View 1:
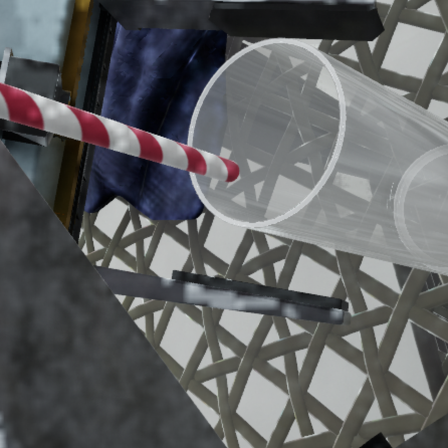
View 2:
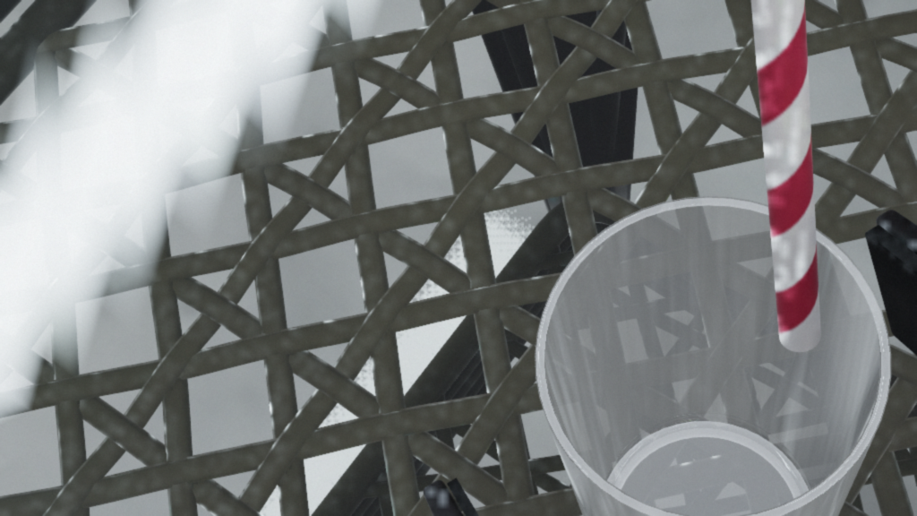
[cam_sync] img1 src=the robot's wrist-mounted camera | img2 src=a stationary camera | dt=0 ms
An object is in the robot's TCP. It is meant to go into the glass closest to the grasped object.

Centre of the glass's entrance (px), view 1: (257,130)
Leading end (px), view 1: (229,171)
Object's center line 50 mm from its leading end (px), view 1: (139,143)
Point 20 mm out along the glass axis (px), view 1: (211,112)
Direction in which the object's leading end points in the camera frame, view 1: [0.60, 0.21, 0.77]
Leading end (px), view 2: (799,335)
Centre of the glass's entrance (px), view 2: (709,353)
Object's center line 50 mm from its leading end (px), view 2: (785,117)
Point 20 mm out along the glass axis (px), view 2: (710,308)
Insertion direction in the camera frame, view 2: [0.15, 0.40, 0.90]
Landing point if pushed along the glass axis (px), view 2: (798,342)
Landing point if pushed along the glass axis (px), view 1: (235,173)

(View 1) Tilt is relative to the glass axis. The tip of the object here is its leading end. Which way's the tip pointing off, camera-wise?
Away from the camera.

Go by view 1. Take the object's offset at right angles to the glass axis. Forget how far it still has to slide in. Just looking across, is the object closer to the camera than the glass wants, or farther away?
farther away

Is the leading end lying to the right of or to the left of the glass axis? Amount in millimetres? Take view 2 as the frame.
Right, 14.0 mm

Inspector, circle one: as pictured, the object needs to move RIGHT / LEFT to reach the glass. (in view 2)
Left
